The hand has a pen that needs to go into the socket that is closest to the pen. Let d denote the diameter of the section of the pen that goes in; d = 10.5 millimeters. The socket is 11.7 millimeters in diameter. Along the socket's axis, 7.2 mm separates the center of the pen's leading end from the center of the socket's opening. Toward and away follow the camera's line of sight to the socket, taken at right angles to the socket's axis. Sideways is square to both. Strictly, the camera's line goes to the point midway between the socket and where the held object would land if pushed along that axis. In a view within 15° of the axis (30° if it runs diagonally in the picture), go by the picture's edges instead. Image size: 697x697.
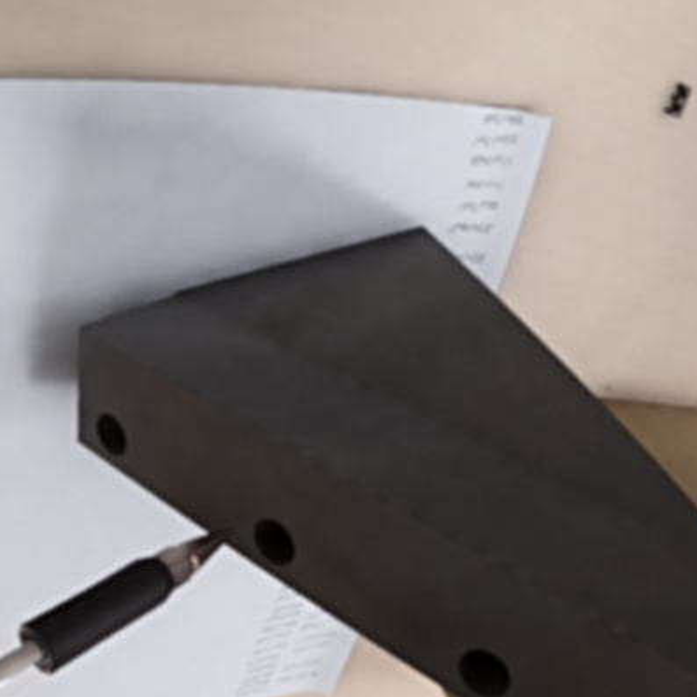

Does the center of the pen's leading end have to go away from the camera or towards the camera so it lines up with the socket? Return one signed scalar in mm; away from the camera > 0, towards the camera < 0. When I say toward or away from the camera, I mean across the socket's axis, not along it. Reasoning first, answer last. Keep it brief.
Leading end at (233, 528), socket at (274, 542)
Gap along the axis ≈ 7.2 mm
Pushed straight in, it lands at (255, 515)
Its miss has a component of 0.9 px away from the camera
Scale that way ≈ 2.94 px/mm
Offset = 0.9 / 2.94 = 0.3 mm
=> -0.3
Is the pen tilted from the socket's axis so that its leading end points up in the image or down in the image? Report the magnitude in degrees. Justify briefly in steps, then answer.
Leading end at (233, 528)
50 mm back along its center line: (48, 642)
If it were straight, that would be at (45, 638)
The difference has a component of 5.3 px down in the image
At about 5.5 px/mm, that's 5.3 / 5.5 = 1.0 mm
Its rear end leans asin(1.0 / 50) = 1° that way, so its leading end points up in the image
=> Up, 1°
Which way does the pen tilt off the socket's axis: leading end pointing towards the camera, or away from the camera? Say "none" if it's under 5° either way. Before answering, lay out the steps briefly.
If it were straight, the pen would be seen about 52° from end-on
It's seen about 51° from end-on
Its rear end leans 52 - 51 = 1° towards the camera, so its leading end points away from the camera
=> none
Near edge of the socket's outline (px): (289, 533)
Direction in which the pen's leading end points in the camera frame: [0.72, -0.28, 0.64]
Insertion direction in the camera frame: [0.73, -0.27, 0.63]
